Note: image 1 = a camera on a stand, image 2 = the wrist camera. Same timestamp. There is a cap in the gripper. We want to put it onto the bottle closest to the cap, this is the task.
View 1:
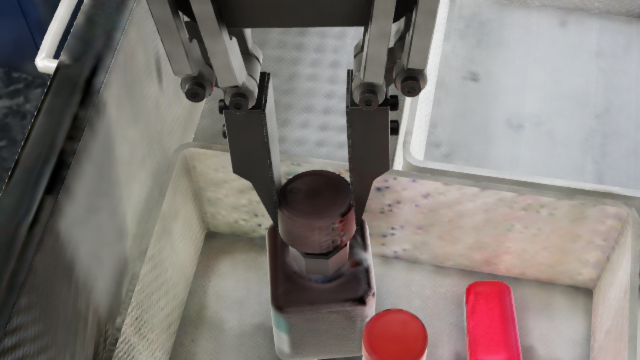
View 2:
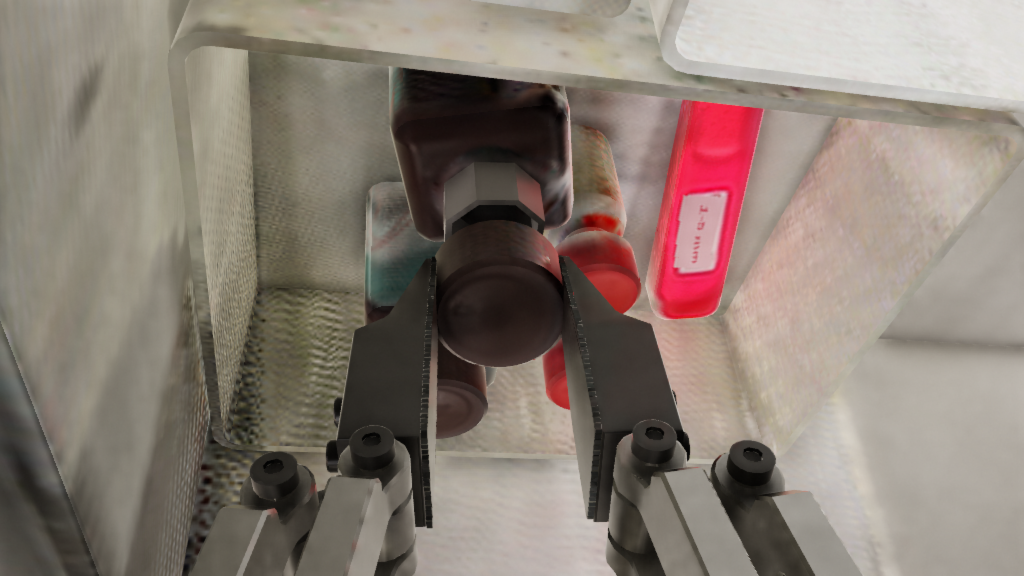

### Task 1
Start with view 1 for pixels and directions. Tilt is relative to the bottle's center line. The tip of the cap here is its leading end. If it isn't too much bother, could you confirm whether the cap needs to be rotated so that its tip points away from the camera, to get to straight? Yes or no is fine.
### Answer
Yes
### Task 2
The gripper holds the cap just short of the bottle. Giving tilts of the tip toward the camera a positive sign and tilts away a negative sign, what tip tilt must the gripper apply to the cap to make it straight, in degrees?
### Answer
-14°
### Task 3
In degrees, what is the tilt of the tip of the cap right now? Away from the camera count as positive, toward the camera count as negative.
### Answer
-14°
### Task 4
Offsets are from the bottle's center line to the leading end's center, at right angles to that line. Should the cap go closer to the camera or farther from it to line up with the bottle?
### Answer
Farther
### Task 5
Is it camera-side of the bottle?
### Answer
Yes.
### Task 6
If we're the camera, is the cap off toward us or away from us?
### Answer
toward us
